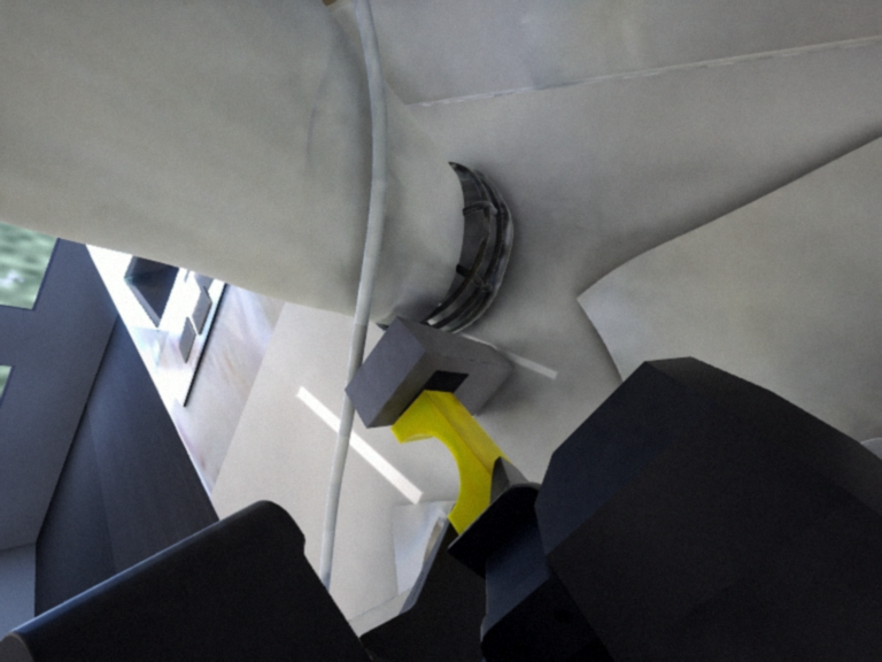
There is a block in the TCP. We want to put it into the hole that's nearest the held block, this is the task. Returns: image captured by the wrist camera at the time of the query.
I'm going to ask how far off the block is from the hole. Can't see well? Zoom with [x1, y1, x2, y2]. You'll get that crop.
[320, 350, 540, 570]
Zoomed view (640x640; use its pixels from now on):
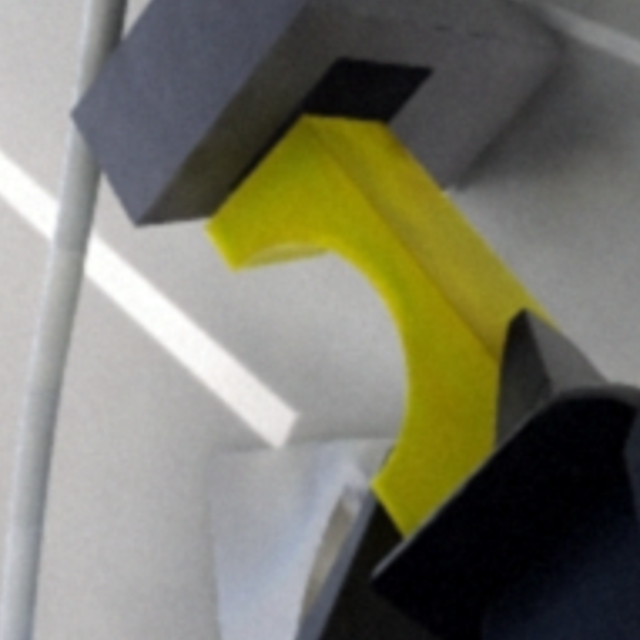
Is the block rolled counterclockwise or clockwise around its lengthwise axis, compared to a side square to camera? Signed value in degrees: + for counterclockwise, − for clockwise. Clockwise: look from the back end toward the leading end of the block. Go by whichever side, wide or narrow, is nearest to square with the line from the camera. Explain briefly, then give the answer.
Across its leading end, its midline runs from [254, 221] to [344, 118]
Square to the camera, that would run from [239, 217] to [355, 124]
So it's rolled about 26° counterclockwise
Final answer: 26
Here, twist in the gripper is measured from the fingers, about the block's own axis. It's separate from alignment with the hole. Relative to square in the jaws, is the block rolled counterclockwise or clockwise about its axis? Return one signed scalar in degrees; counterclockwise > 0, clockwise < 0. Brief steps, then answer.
Across its leading end, its midline runs from [254, 221] to [344, 118]
Square in the fingers, that would run from [257, 220] to [341, 118]
So it's rolled about 4° clockwise
Final answer: -4
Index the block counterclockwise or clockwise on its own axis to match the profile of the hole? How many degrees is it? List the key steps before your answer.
Across its leading end, its midline runs from [254, 221] to [344, 118]
Matched to the hole, that would run from [257, 220] to [341, 118]
So it's rolled about 4° clockwise
Final answer: counterclockwise, 4 degrees
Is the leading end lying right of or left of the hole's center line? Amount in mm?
left, 11.4 mm
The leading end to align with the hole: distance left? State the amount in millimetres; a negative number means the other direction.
-11.4
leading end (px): [298, 170]
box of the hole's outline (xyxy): [228, 56, 435, 189]
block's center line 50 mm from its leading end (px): [467, 395]
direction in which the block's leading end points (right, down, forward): [-0.59, -0.62, 0.52]
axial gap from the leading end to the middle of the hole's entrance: 1.4 mm
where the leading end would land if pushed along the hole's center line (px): [294, 165]
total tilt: 1 degree
